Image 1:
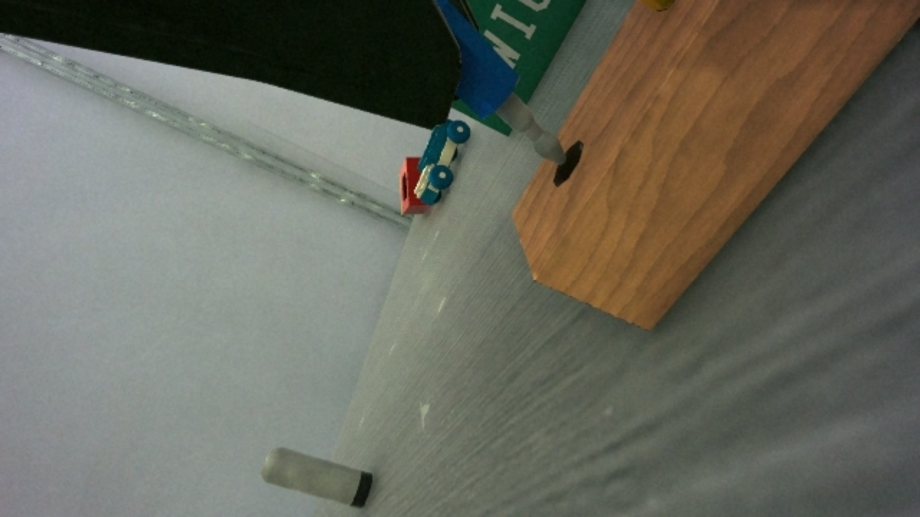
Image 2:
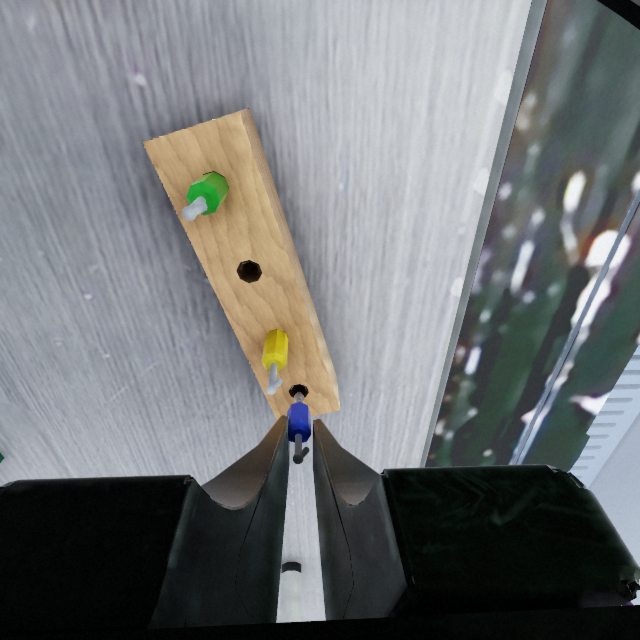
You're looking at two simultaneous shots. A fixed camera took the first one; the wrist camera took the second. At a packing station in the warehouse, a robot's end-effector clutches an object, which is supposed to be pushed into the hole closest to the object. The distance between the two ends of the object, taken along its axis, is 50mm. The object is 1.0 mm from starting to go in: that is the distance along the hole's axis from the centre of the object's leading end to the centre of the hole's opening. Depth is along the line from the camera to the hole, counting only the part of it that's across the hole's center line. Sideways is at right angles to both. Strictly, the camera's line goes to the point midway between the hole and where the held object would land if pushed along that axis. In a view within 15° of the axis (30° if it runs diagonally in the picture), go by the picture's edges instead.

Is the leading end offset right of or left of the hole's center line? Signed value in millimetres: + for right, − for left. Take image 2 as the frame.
+0.2
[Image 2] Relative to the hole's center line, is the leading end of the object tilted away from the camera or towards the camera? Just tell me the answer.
away
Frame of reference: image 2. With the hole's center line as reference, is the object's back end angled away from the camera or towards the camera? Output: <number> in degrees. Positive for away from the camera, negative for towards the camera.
-16.7
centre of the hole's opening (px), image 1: (567, 163)
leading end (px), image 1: (563, 162)
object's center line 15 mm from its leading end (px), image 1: (507, 106)
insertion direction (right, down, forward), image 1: [0.90, 0.39, 0.21]
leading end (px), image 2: (299, 393)
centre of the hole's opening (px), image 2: (298, 391)
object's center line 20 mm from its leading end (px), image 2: (298, 415)
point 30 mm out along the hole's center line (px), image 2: (297, 444)
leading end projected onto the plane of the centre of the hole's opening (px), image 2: (299, 391)
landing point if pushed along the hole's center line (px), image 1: (568, 164)
